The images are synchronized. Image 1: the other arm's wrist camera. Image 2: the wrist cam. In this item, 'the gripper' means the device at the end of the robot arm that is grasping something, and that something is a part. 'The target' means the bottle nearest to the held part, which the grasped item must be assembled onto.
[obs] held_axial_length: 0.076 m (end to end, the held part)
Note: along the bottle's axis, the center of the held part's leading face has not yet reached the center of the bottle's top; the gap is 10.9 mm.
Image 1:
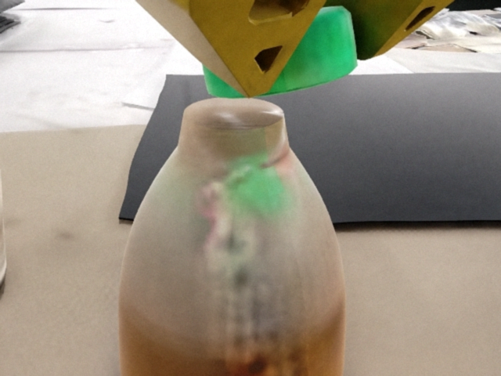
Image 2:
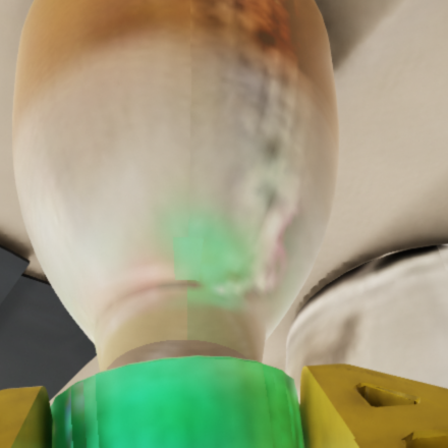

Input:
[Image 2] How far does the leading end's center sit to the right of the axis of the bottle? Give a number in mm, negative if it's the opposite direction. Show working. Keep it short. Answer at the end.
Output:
Leading end at (173, 398), bottle at (180, 384)
Gap along the axis ≈ 10.9 mm
Pushed straight on, it lands at (173, 329)
Its miss has a component of 6.9 px left
Scale that way ≈ 6.83 px/mm
Offset = 6.9 / 6.83 = 1.0 mm
Final answer: -1.0
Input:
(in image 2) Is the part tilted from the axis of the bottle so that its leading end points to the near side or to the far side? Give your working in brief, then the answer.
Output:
If it were straight, the part would be seen about 60° from end-on
It's seen about 72° from end-on
Its back end leans 72 - 60 = 12° to the far side, so its leading end points to the near side
Final answer: Near side
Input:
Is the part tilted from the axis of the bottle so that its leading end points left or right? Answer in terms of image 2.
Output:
Left
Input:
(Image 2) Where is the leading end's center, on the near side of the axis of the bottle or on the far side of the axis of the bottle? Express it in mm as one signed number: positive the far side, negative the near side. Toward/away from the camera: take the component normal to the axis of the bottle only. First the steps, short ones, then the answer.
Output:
Image 2: leading end at (173, 398), bottle at (180, 384)
Image 1: leading end at (281, 80), bottle at (233, 111)
Let g be the gap along the axis, d the offset away from image 2's camera, and s the offset to the right in image 2
s ≈ -1.0 mm
In image 2 it looks 1.7 mm out along the axis: 0.85 g + 0.52 d = 1.7
In image 1 it looks 10.1 mm across the axis (right is positive): -0.64 d - 0.77 s = 10.1
Solving: g = 10.9 mm, d = -14.6 mm
Final answer: -14.6
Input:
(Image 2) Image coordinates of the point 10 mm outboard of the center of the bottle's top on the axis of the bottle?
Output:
(181, 445)
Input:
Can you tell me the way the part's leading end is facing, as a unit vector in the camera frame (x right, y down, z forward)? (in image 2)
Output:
[-0.10, -0.85, 0.52]
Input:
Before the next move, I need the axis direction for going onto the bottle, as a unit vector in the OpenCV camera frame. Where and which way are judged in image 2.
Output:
[-0.02, -0.72, 0.70]
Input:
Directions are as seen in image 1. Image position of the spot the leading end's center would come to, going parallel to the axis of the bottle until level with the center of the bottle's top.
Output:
(279, 128)
